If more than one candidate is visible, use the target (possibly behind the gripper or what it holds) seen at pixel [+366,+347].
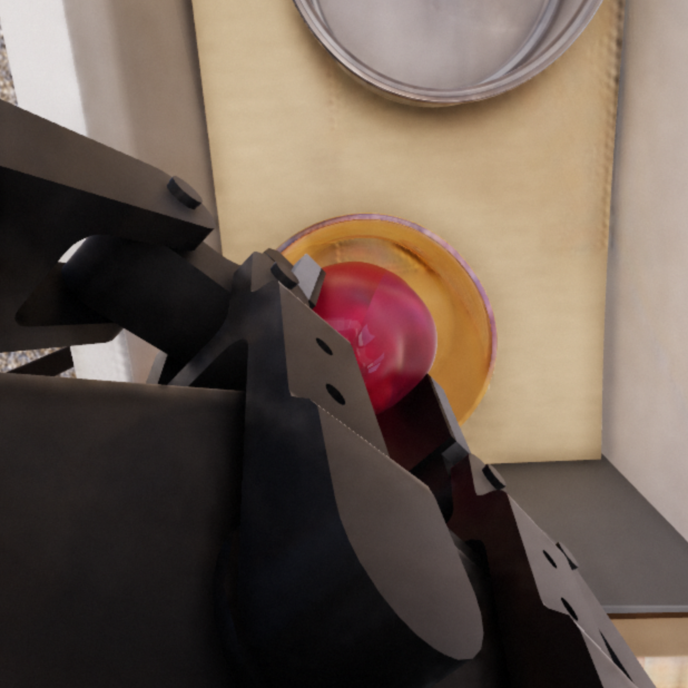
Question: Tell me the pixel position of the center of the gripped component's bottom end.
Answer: (353, 332)

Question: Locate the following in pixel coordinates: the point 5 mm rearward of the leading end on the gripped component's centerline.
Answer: (350, 336)

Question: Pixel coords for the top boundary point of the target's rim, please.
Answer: (366, 219)

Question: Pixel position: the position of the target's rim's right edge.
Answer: (491, 348)

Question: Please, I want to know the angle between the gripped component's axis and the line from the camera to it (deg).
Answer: 16 degrees

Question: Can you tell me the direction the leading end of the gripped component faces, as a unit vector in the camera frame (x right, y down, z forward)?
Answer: [0.13, -0.25, 0.96]

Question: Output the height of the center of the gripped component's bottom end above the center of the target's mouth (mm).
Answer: 9.9 mm

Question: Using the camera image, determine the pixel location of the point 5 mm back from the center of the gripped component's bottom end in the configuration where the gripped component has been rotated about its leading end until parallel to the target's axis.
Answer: (352, 336)

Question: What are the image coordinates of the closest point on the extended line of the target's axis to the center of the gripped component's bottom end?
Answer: (365, 356)

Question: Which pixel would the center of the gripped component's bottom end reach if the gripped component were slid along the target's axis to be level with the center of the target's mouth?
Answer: (354, 325)

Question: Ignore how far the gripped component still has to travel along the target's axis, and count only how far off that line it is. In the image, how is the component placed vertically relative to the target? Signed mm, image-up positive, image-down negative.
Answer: +7.2 mm

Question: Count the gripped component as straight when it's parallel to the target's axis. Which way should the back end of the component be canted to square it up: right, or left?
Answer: It should be canted right.

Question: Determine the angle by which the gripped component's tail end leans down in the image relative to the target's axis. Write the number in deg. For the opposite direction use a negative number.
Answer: 0

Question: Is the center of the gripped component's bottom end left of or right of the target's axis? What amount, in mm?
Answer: left, 3.7 mm

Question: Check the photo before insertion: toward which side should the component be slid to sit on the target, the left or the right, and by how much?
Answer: The right, 3.7 mm
